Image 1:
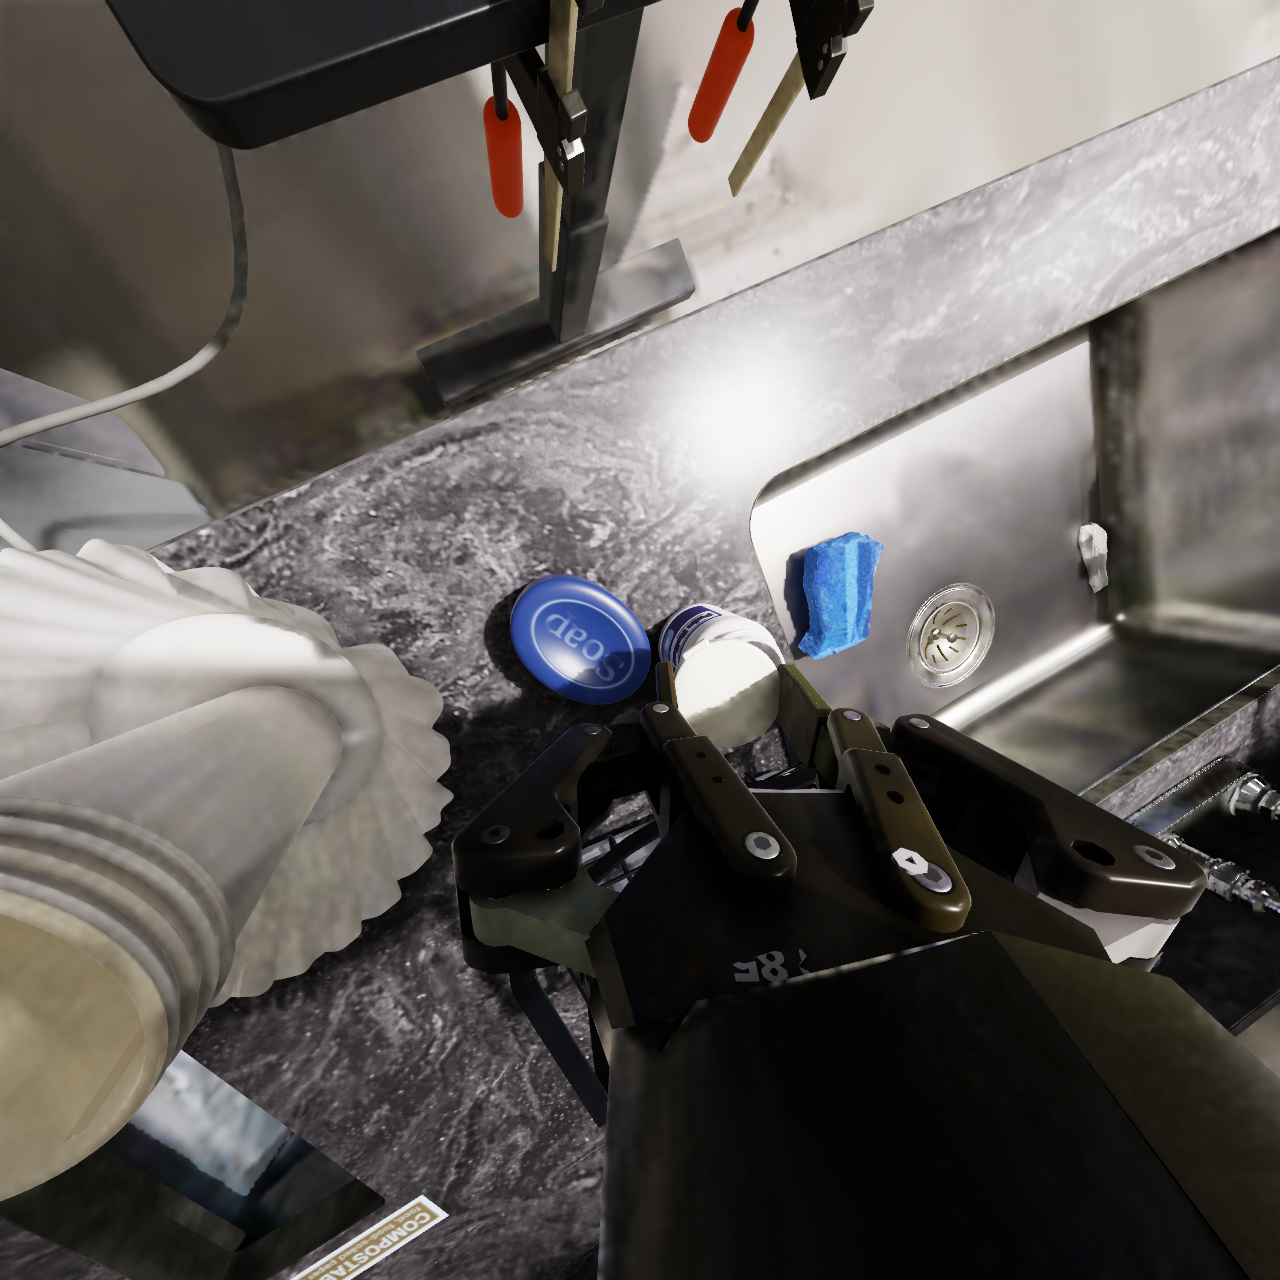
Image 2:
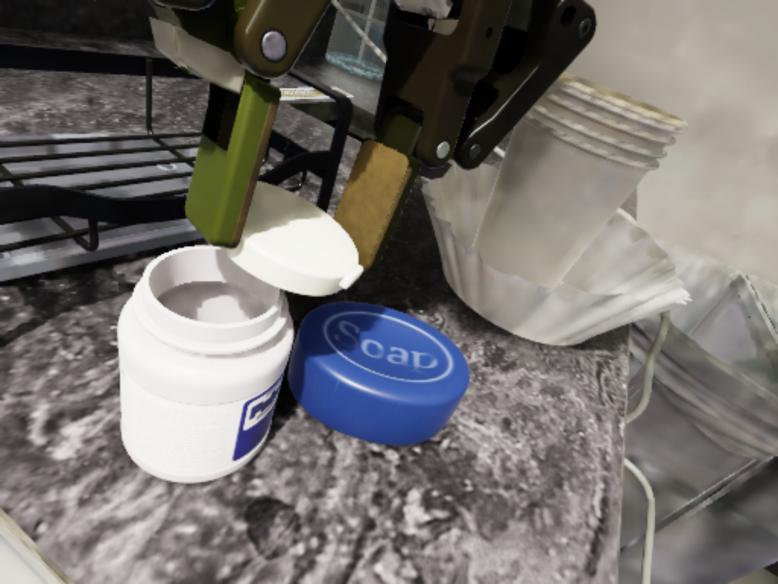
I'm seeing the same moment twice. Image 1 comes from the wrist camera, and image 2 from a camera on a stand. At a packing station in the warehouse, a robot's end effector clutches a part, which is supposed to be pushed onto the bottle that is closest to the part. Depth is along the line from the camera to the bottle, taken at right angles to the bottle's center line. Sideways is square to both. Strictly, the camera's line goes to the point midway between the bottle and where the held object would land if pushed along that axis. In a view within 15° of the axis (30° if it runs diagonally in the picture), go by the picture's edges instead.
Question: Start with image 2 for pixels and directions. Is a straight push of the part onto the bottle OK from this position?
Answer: Not yet. Swing the part's tail end 15° to the left, pivoting on its leading end. Move the part 15.4 mm to the left and 7.4 mm nearer to the camera. Then guide it straight on.
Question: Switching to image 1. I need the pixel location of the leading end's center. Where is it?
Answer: (723, 690)
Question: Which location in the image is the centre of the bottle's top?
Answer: (748, 678)
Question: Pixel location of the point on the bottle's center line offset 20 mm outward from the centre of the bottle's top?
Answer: (772, 694)
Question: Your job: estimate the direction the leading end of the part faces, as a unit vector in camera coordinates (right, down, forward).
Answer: [0.00, -0.15, 0.99]
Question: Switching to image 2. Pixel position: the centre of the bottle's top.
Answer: (218, 282)
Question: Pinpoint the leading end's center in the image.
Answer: (281, 245)
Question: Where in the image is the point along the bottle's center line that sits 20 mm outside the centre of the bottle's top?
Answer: (225, 220)
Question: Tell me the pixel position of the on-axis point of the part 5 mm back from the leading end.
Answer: (289, 231)
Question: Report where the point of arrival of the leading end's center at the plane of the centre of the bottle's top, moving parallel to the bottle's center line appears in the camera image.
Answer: (275, 276)
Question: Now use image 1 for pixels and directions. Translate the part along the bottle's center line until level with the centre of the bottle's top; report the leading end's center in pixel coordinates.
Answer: (712, 681)
